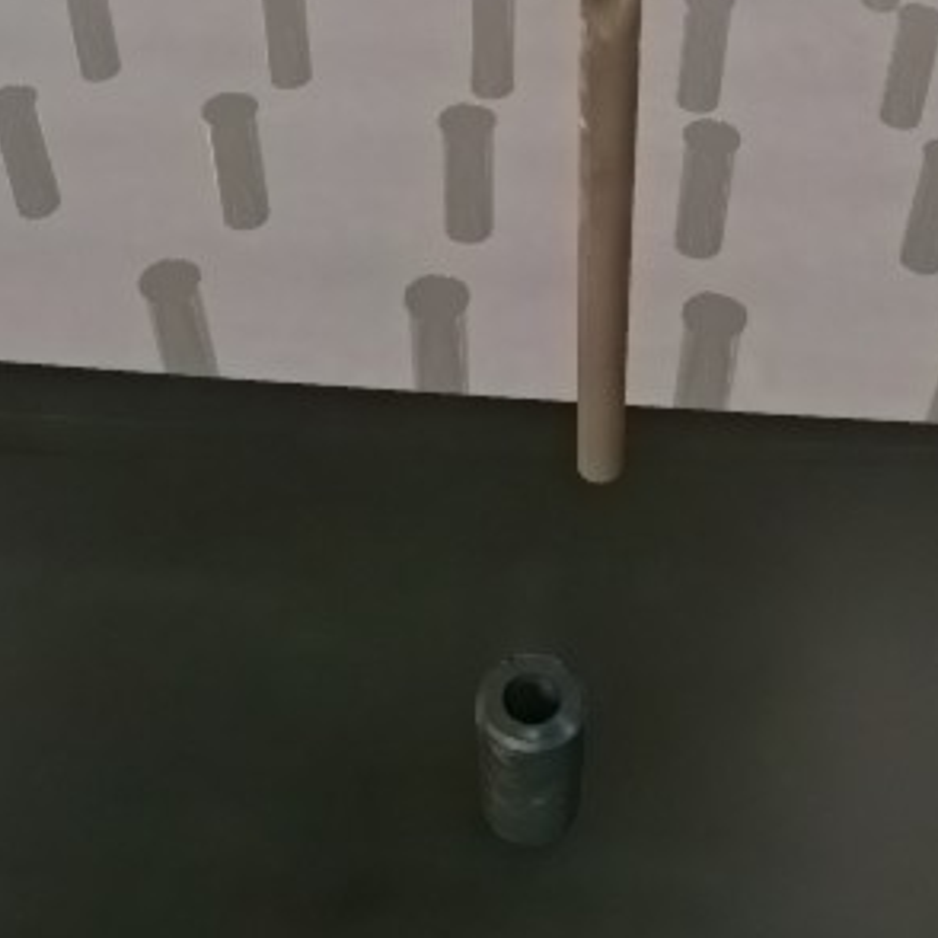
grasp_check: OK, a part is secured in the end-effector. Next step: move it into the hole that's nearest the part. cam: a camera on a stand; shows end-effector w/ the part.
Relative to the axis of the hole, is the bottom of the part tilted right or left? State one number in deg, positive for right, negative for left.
2

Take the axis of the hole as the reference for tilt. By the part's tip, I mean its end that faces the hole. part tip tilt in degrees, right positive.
2

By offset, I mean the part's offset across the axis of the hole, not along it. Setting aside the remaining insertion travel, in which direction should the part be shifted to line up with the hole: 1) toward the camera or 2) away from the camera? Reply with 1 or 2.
1

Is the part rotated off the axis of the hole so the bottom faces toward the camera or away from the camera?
Away
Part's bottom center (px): (599, 467)
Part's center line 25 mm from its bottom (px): (607, 87)
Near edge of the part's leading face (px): (599, 486)
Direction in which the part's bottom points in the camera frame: [-0.04, 0.65, 0.76]
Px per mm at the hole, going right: 17.4
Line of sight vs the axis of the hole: 28°
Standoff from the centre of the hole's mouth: 16 mm
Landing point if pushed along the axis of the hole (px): (587, 625)
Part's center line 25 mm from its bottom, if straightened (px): (631, 73)
